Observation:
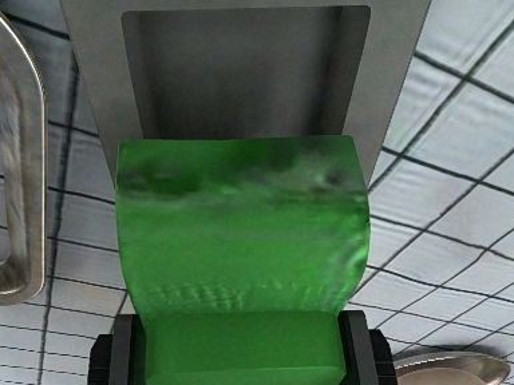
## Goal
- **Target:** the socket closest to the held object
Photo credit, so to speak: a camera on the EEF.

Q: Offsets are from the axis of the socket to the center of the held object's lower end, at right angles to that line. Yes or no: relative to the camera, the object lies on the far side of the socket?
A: Yes
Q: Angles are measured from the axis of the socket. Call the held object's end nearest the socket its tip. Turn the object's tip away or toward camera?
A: away
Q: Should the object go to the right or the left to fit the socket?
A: It should go to the right.
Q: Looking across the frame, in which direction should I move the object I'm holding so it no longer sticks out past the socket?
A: To the right.
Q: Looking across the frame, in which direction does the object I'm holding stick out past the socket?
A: To the left.
